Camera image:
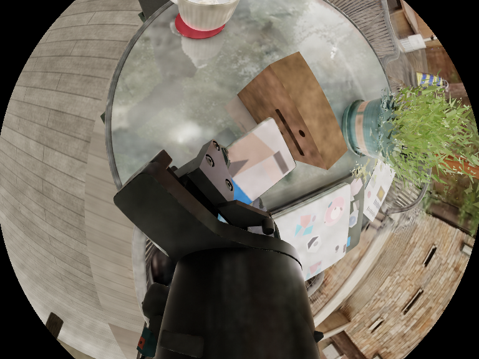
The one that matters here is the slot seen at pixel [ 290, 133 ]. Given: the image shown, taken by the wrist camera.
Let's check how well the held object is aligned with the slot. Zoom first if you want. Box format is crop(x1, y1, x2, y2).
crop(220, 60, 370, 210)
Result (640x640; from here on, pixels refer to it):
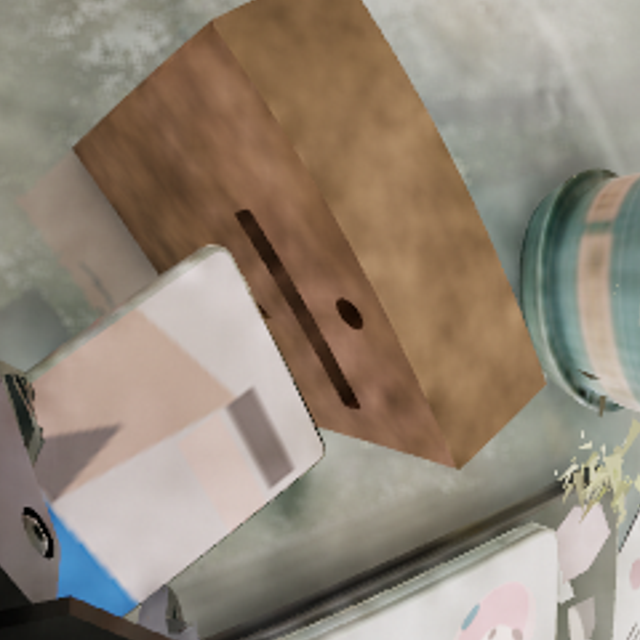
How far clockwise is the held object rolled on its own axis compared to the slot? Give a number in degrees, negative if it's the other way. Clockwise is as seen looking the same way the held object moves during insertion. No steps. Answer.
8
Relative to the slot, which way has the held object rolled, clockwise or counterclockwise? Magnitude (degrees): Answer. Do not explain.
clockwise, 8 deg
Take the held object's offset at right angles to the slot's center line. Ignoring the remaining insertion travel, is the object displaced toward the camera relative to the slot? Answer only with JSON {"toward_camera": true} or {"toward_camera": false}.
{"toward_camera": true}
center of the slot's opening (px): [301, 312]
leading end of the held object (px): [277, 352]
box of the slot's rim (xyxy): [233, 208, 362, 410]
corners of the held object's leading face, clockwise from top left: [213, 242], [227, 243], [330, 451], [315, 444]
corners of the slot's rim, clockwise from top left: [233, 212], [248, 208], [362, 410], [344, 406]
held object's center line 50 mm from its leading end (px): [115, 475]
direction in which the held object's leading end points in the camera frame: [0.79, -0.61, 0.05]
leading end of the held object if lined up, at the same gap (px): [243, 357]
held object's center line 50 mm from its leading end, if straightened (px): [116, 476]
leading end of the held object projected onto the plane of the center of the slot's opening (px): [340, 303]
